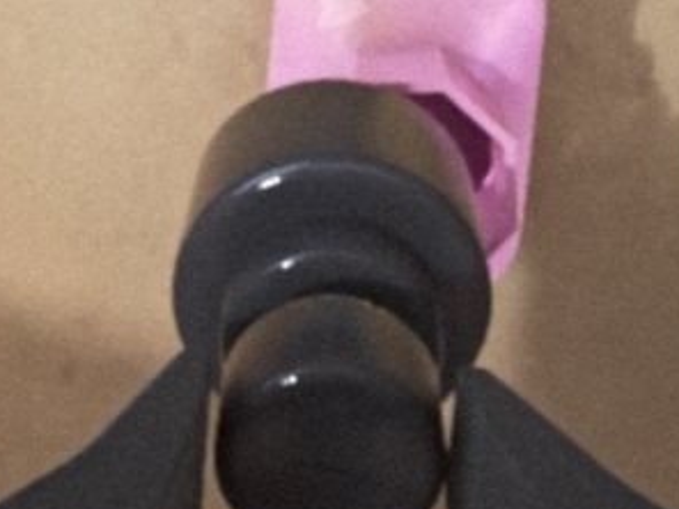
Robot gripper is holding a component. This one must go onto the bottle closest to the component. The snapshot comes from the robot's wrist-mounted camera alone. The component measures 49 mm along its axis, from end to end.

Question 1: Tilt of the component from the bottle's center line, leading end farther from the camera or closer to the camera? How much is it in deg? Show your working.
If it were straight, the component would be seen about 20° from end-on
It's seen about 27° from end-on
Its rear end leans 27 - 20 = 7° farther from the camera, so its leading end points closer to the camera
Answer: 7° closer
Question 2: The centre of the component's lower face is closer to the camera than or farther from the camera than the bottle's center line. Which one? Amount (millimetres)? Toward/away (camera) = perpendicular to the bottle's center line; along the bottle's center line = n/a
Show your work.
Leading end at [331, 211], bottle at [406, 188]
Gap along the axis ≈ 4.2 mm
Pushed straight on, it lands at [332, 199]
Its miss has a component of 9.8 px farther from the camera
Scale that way ≈ 7.65 px/mm
Offset = 9.8 / 7.65 = 1.3 mm
Answer: 1.3 mm farther
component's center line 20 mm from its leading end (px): [331, 297]
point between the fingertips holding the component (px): [330, 414]
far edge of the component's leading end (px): [336, 338]
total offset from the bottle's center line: 9.5 mm
